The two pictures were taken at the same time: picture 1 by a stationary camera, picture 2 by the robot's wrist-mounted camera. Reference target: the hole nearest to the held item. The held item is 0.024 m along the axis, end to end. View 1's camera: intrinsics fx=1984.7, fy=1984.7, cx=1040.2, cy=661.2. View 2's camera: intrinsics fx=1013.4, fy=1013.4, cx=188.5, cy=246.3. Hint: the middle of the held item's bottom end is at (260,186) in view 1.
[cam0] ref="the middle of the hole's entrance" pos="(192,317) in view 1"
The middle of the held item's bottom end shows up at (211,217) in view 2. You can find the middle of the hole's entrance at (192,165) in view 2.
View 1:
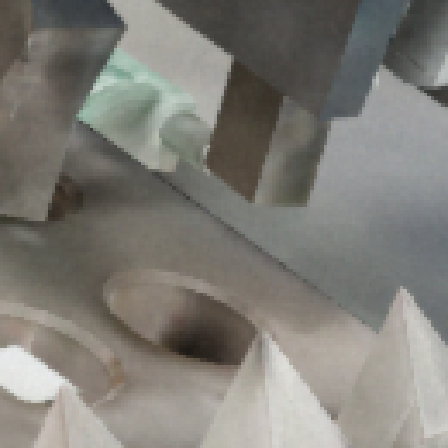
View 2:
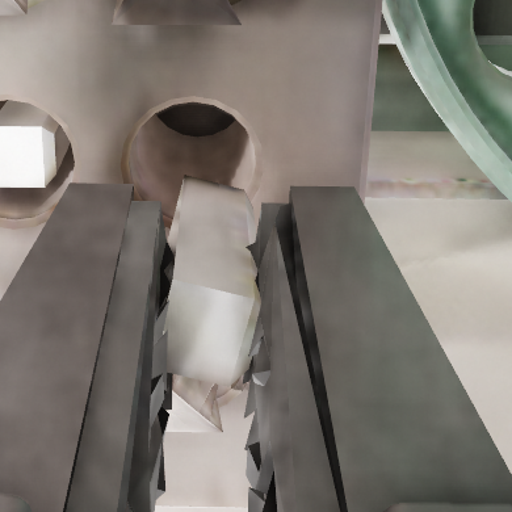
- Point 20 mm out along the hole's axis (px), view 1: (273,91)
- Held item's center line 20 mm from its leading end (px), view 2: (209,312)
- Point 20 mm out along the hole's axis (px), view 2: (186,251)
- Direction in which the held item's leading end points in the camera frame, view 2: [0.03, -0.33, 0.94]
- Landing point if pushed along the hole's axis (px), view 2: (211,170)
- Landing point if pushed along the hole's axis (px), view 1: (213,316)

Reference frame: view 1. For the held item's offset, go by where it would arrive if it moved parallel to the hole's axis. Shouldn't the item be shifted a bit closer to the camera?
Yes

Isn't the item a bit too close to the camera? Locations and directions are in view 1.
No

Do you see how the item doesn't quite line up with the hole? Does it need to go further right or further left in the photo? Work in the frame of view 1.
It needs to go further left.

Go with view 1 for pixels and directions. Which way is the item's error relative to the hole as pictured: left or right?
Right

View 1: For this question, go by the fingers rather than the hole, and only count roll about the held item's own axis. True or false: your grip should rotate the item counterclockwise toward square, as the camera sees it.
True

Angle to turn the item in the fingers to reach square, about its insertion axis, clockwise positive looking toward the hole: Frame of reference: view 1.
-13.5°

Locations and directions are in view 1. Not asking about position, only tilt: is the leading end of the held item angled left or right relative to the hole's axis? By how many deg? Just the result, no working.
Right, 3.4 degrees

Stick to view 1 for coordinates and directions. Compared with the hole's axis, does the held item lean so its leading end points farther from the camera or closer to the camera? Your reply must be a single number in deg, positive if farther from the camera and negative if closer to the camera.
-2.1

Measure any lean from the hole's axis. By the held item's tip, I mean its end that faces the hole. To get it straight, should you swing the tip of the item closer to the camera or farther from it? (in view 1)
farther

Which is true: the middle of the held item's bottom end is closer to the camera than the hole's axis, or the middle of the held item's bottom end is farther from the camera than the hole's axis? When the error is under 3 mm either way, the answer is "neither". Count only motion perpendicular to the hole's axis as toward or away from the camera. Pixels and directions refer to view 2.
neither

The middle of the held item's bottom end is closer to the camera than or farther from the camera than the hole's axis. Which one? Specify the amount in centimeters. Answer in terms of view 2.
Farther, 0.04 cm
